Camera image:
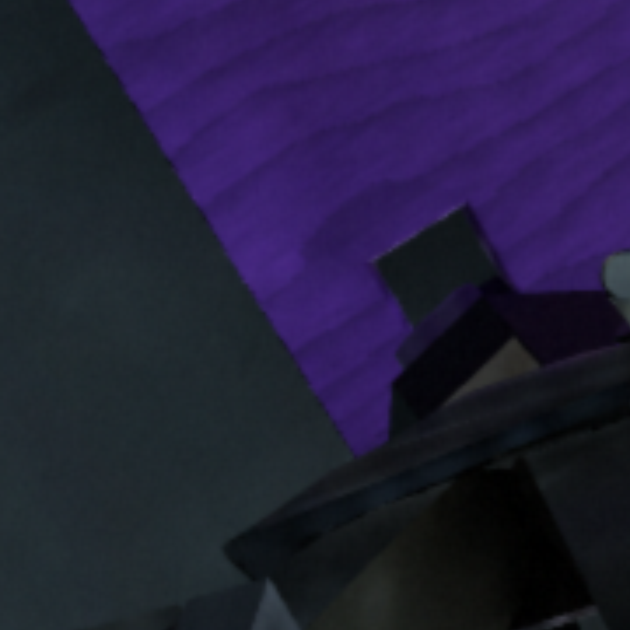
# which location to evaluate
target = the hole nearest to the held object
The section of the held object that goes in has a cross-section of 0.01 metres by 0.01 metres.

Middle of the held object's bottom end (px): (452, 336)
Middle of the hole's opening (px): (445, 277)
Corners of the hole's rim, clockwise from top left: (371, 263), (467, 203), (517, 292), (423, 350)
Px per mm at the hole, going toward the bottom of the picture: 9.0
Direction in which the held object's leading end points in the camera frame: [-0.27, -0.35, 0.90]
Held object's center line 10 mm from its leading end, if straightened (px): (482, 373)
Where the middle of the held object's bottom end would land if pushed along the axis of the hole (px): (396, 267)
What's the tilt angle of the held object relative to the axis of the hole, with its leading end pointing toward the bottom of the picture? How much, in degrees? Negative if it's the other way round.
0
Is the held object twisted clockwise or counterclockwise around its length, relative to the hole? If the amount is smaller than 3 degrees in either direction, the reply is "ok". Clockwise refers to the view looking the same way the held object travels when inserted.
Counterclockwise
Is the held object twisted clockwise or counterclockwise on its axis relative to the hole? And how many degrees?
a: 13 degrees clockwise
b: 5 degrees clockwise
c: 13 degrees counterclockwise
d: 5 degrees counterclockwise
c
